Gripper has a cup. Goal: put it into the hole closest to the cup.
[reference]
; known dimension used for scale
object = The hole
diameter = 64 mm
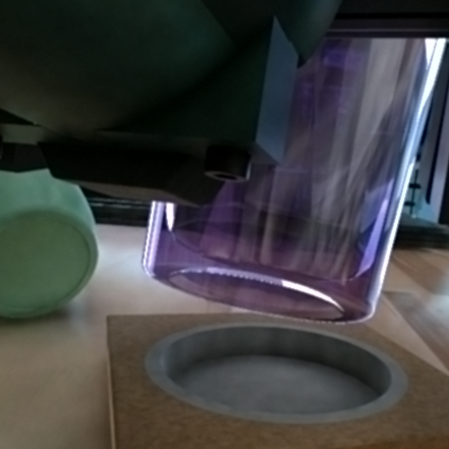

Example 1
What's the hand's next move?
Tilt the cup's upper end 7° left and 24° to the near side, pivoting on its bottom. Shift the cup 7 mm right and 3 mm to the far side. Then push it straight in.
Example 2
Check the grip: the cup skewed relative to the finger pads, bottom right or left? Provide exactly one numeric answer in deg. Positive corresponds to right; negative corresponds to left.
1
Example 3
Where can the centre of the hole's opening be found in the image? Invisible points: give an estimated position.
[275, 360]
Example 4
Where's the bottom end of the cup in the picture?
[256, 297]
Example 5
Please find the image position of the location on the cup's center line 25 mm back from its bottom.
[274, 209]
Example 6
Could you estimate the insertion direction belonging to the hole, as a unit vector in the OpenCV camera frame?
[-0.07, 0.96, 0.28]
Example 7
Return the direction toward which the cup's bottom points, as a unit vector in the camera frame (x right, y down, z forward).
[-0.20, 0.97, -0.13]
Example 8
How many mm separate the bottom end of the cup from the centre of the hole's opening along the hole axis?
19 mm
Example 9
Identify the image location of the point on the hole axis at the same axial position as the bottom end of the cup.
[281, 297]
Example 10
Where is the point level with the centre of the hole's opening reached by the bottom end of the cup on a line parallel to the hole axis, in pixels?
[251, 362]
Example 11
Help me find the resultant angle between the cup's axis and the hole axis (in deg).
25
